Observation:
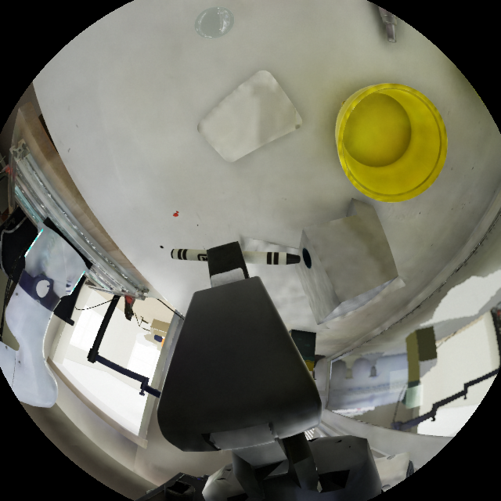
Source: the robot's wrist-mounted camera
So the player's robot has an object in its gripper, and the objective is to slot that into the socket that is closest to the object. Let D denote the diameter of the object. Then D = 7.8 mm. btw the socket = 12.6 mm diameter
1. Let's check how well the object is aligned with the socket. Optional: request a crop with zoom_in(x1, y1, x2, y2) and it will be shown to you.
zoom_in(250, 220, 350, 320)
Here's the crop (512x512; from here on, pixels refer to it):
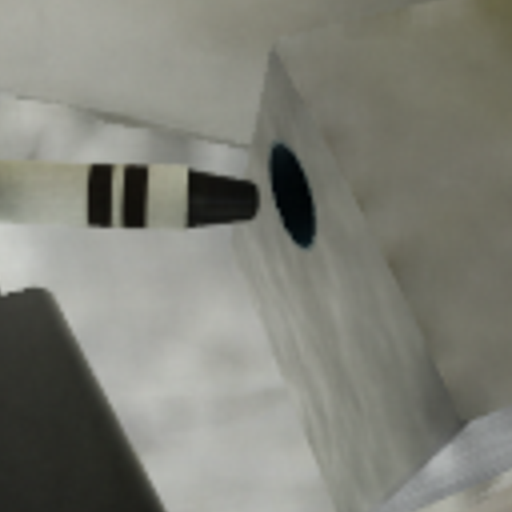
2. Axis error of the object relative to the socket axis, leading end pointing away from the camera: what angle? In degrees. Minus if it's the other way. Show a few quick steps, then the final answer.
If it were straight, the object would be seen about 72° from end-on
It's seen about 86° from end-on
Its back end leans 86 - 72 = 14° away from the camera, so its leading end points towards the camera
=> -14
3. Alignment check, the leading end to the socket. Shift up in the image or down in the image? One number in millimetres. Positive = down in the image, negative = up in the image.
0.5
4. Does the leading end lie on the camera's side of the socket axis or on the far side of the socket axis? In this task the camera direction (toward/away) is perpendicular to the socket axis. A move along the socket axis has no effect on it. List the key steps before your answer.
Leading end at [258, 201], socket at [291, 196]
Gap along the axis ≈ 2.5 mm
Pushed straight in, it lands at [276, 195]
Its miss has a component of 14.2 px away from the camera
Scale that way ≈ 2.76 px/mm
Offset = 14.2 / 2.76 = 5.1 mm
=> far side
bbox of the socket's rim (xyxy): [269, 144, 315, 247]
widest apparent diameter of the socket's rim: 107 px
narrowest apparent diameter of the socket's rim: 36 px
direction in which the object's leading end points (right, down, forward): [0.98, 0.03, -0.19]
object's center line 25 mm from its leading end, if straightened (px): [60, 257]
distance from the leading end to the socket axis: 5.2 mm
